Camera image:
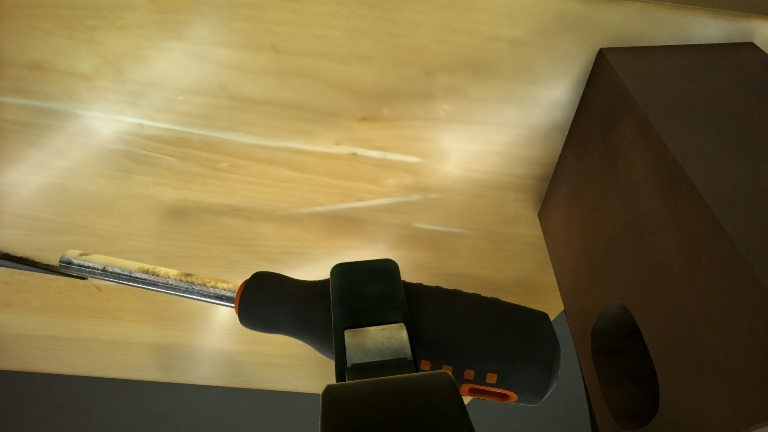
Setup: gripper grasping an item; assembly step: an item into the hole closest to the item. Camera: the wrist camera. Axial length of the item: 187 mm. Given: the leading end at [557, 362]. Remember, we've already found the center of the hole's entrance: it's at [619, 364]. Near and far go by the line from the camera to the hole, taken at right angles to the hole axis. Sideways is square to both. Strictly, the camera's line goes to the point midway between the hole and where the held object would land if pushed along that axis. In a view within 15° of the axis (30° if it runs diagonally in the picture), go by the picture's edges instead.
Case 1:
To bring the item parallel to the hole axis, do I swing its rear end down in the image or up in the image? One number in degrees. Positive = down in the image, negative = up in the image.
11
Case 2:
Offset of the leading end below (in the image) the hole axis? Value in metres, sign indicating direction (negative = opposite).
0.000
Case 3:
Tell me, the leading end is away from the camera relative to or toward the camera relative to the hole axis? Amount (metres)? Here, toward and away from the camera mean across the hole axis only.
Away, 0.004 m
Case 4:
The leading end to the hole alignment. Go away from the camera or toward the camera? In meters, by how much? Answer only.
Toward, 0.004 m
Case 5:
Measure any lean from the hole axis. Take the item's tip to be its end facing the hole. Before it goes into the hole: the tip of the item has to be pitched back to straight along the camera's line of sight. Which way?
Away from the lens
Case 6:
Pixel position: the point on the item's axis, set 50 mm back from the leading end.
[402, 330]
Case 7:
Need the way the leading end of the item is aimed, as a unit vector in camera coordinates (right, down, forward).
[0.97, 0.15, -0.18]
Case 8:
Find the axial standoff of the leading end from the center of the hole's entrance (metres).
0.017 m
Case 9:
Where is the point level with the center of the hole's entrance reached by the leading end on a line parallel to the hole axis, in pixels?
[612, 363]
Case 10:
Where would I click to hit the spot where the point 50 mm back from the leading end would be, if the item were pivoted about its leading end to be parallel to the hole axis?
[399, 358]
